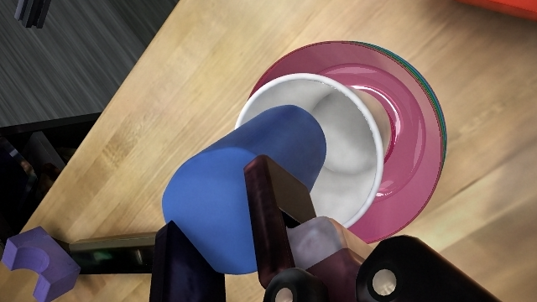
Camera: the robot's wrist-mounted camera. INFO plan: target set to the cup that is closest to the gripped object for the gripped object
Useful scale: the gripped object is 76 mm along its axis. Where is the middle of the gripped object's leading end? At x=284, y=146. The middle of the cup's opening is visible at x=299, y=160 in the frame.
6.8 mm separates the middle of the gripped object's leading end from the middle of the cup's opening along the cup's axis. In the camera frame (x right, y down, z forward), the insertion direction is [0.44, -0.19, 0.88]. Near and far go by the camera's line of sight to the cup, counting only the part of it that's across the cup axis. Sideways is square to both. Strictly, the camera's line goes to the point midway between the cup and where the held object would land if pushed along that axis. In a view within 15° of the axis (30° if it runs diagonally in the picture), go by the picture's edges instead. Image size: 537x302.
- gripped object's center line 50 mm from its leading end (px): x=254, y=182
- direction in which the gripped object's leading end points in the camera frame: [0.24, -0.26, 0.94]
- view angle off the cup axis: 25 deg
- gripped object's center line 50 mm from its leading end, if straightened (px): x=226, y=172
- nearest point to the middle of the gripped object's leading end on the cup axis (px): x=294, y=163

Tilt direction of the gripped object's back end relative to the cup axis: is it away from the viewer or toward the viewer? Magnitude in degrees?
toward, 9 deg

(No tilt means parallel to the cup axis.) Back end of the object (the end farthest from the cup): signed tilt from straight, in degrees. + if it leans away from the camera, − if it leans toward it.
-9°

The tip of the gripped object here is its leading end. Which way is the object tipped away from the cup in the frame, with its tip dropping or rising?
rising
